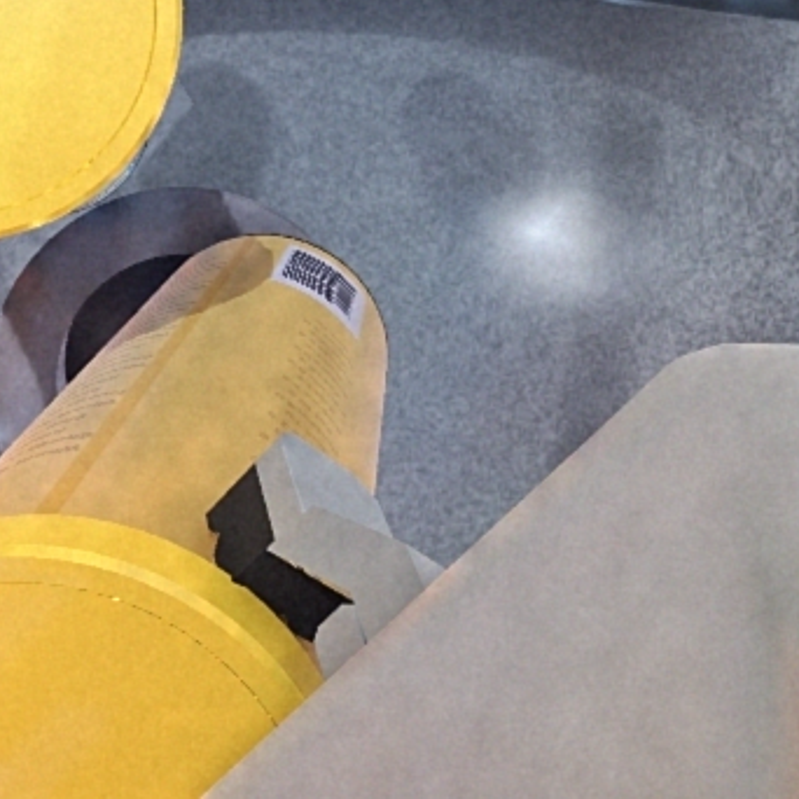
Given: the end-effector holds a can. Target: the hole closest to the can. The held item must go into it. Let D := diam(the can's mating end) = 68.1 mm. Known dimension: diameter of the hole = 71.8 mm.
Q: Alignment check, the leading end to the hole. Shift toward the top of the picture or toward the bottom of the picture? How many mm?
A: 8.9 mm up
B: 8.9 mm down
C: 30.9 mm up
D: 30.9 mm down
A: B
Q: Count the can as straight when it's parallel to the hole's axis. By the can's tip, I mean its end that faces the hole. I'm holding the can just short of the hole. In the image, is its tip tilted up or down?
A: Up
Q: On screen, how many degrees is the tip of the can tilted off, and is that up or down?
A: 9°, up
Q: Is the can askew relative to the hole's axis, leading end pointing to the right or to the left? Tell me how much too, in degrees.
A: Right, 14°
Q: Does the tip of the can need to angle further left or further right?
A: Further left
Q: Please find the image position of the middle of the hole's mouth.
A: (183, 378)
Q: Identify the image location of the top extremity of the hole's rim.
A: (183, 253)
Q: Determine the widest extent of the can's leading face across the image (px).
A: 243 px
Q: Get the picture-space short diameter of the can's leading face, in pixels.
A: 231 px
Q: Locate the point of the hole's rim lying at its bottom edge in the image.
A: (183, 502)
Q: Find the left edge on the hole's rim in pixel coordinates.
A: (56, 381)
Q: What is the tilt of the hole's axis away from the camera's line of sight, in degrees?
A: 9°
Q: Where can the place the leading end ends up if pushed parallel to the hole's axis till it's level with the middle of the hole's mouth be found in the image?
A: (261, 346)
